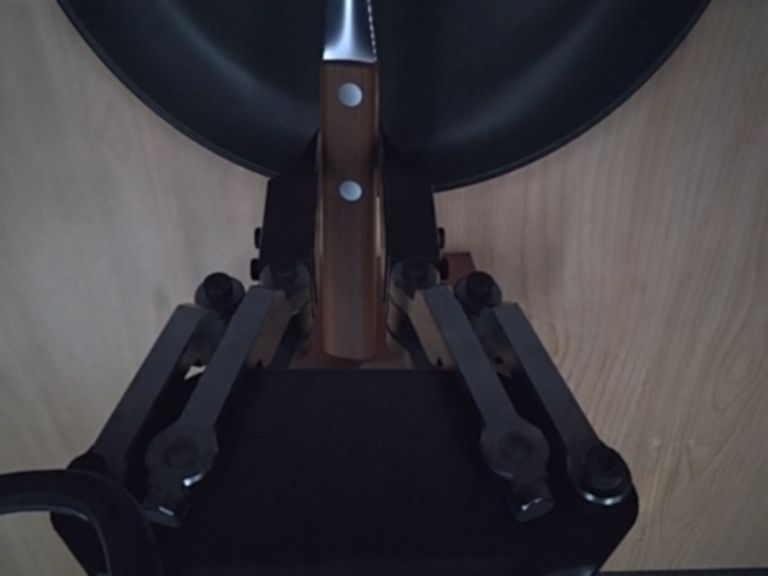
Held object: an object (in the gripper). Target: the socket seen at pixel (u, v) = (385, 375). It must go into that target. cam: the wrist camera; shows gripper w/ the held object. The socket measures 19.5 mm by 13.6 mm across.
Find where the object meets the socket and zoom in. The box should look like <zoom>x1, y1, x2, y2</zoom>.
<zoom>240, 210, 470, 440</zoom>
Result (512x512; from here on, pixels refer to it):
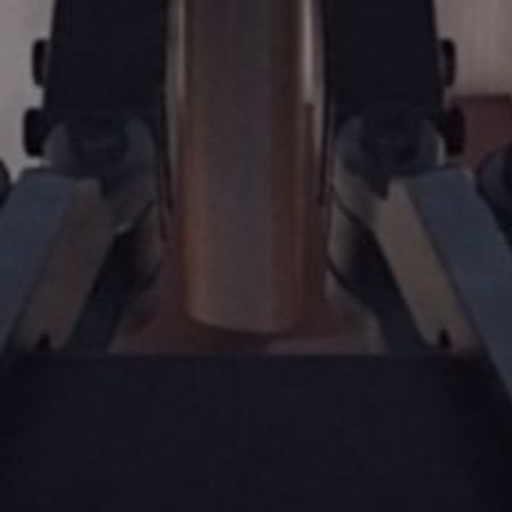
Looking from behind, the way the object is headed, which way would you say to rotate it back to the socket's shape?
Counterclockwise.
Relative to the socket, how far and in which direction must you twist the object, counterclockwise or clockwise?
Twist it 17° counterclockwise.
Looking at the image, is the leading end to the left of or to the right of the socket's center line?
Left
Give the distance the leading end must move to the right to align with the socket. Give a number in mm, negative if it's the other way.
12
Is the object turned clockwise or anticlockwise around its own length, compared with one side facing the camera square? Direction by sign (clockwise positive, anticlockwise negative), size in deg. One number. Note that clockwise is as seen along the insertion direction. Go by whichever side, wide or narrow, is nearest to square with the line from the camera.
13
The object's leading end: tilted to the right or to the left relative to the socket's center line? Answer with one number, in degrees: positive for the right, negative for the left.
0
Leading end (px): [244, 310]
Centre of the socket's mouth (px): [324, 367]
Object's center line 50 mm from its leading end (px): [244, 26]
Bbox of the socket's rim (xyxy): [261, 335, 388, 401]
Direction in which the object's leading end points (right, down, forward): [-0.03, 0.79, 0.61]
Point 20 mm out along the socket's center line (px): [328, 269]
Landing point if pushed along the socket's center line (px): [245, 367]
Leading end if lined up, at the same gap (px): [326, 310]
